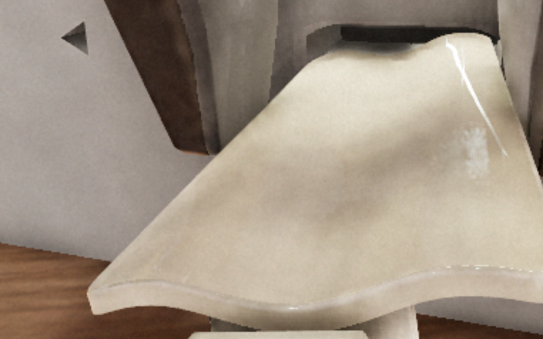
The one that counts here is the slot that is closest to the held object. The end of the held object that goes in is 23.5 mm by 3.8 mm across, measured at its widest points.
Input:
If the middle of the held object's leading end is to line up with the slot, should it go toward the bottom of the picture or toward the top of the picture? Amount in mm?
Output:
0 mm
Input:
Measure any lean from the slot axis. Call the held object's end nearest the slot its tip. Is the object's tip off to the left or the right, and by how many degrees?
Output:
The left, 3.6°
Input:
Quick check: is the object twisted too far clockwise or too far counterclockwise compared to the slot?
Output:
counterclockwise
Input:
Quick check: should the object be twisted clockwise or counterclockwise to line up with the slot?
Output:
clockwise
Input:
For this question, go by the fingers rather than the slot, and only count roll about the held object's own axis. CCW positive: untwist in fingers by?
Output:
-10.0°
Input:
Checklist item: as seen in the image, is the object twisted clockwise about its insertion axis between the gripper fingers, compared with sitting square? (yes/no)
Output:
No
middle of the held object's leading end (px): x=396, y=54
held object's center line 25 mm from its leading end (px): x=375, y=109
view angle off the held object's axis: 12.8 deg
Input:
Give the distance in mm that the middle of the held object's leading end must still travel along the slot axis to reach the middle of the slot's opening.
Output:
Can't tell exactly when looking along the axis: probably 0 to 7 mm. A side view would settle it.
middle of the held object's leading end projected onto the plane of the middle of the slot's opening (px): x=399, y=50
